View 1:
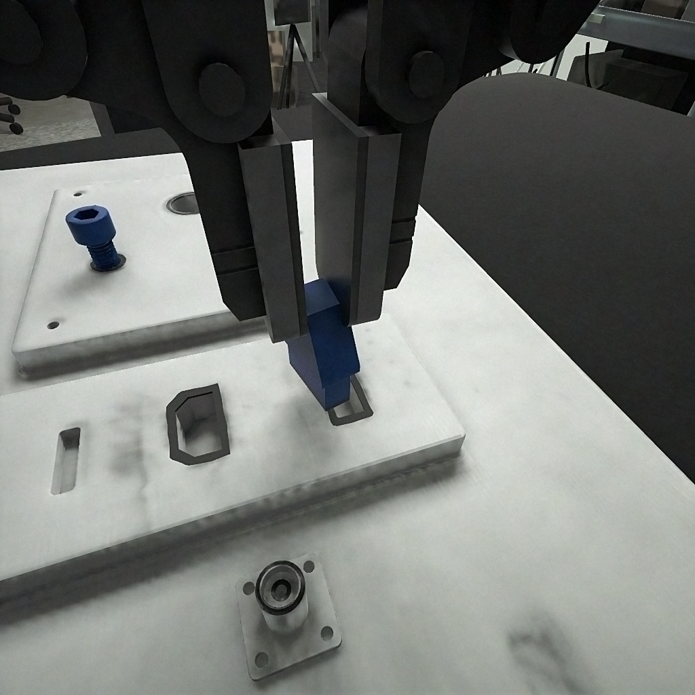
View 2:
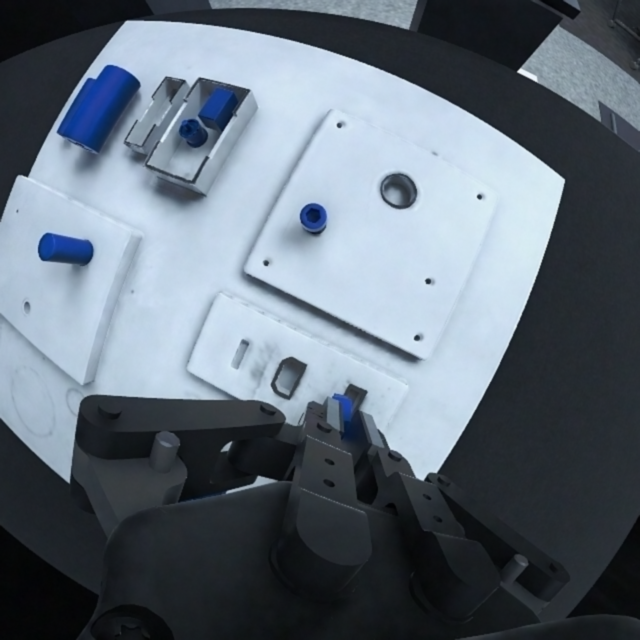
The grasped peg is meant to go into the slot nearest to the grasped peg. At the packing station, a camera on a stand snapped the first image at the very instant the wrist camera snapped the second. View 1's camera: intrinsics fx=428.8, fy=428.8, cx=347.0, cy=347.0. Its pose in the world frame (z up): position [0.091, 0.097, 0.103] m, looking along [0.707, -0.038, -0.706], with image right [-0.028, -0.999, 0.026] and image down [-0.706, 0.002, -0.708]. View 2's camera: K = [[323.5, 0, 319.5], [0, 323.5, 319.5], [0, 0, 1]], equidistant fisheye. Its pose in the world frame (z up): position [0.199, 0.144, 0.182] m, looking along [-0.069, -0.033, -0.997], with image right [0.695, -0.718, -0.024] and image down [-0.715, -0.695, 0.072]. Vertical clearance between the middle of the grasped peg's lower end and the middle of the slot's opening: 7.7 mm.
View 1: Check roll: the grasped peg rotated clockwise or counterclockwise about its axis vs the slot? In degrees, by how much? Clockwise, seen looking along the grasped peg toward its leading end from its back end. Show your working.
Across its leading end, its midline runs from (306, 386) to (330, 375)
Matched to the slot, that would run from (305, 384) to (331, 377)
So it's rolled about 13° counterclockwise
Answer: counterclockwise, 13°
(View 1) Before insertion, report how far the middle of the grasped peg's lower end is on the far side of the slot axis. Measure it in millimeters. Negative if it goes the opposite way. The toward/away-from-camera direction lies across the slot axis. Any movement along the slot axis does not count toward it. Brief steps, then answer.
View 1: leading end at (318, 380), slot at (339, 386)
View 2: leading end at (336, 410), slot at (348, 406)
Let g be the gap along the axis, d the offset away from view 1's camera, and s the offset to the right in view 1
s ≈ -5.3 mm
In view 1 it looks 1.3 mm out along the axis: 0.64 g + 0.77 d + 0.03 s = 1.3
In view 2 it looks 1.0 mm out along the axis: 0.34 g - 0.54 d + 0.77 s = 1.0
Solving: g = 7.7 mm, d = -4.5 mm
Answer: -4.5
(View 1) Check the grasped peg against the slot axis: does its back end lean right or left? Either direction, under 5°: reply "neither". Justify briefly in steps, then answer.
Leading end at (318, 380)
20 mm back along its center line: (315, 318)
If it were straight, that would be at (316, 319)
The difference has a component of 0.9 px left
At about 4.7 px/mm, that's 0.9 / 4.7 = 0.2 mm
Its back end leans asin(0.2 / 20) = 1° that way, so its leading end points right
Answer: neither
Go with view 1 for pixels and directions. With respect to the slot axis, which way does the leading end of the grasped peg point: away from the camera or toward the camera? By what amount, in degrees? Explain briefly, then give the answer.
Leading end at (318, 380)
20 mm back along its center line: (315, 318)
If it were straight, that would be at (316, 319)
The difference has a component of 1.2 px away from the camera
At about 3.09 px/mm, that's 1.2 / 3.09 = 0.4 mm
Its back end leans asin(0.4 / 20) = 1° that way, so its leading end points toward the camera
Answer: toward, 1°
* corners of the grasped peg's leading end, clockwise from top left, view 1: (289, 363), (312, 353), (350, 399), (325, 411)
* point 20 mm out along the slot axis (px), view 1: (340, 331)
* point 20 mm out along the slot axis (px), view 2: (351, 419)
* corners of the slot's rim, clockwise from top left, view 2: (350, 388), (363, 394), (346, 423), (334, 418)
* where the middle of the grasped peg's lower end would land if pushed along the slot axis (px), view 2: (336, 405)
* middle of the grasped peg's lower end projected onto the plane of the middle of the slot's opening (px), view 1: (319, 400)
